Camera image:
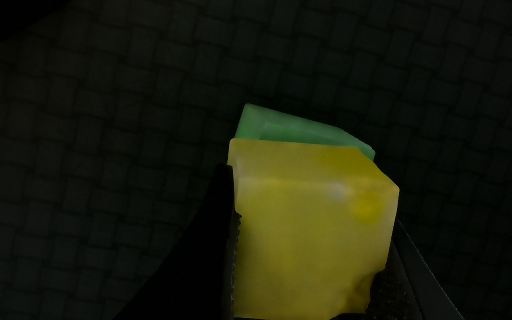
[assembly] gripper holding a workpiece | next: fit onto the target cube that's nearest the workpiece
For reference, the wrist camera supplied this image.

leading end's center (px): [287, 199]
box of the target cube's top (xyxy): [229, 119, 378, 258]
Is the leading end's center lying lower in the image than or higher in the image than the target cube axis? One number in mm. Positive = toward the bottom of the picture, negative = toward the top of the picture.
0.6
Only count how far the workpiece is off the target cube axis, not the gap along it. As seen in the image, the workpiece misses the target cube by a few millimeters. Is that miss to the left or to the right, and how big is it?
To the left, 5.7 mm
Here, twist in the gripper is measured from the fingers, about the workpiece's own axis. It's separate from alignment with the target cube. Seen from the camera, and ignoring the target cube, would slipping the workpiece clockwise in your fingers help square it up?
Yes
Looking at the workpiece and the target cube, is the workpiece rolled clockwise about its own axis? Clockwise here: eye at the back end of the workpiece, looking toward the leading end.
no
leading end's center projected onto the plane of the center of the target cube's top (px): [284, 194]
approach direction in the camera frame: [-0.15, -0.25, 0.95]
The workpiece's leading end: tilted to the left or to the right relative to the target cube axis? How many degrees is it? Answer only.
right, 4 deg
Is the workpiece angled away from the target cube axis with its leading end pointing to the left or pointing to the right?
right
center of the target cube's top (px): [304, 192]
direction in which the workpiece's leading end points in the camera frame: [-0.08, -0.28, 0.96]
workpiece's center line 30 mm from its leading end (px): [305, 245]
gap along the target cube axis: 4.0 mm
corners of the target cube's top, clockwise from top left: [264, 119], [378, 151], [340, 258], [229, 232]
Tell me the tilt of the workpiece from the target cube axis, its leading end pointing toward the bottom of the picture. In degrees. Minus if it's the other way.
-1
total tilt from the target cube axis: 4 deg
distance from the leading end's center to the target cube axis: 5.7 mm
